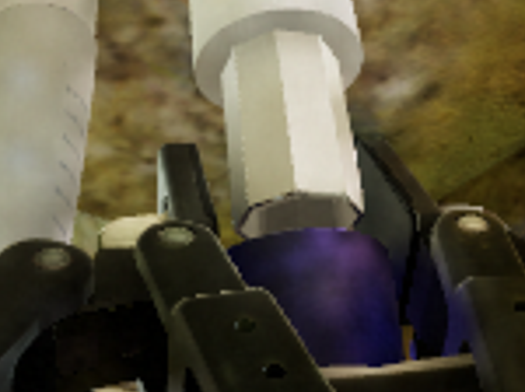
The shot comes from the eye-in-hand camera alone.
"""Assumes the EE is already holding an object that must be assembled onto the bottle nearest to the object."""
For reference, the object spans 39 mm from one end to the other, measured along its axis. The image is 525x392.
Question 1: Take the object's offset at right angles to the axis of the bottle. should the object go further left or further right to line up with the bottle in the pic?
further right

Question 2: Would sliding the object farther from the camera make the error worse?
Yes

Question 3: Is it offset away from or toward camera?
Away

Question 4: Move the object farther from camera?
No
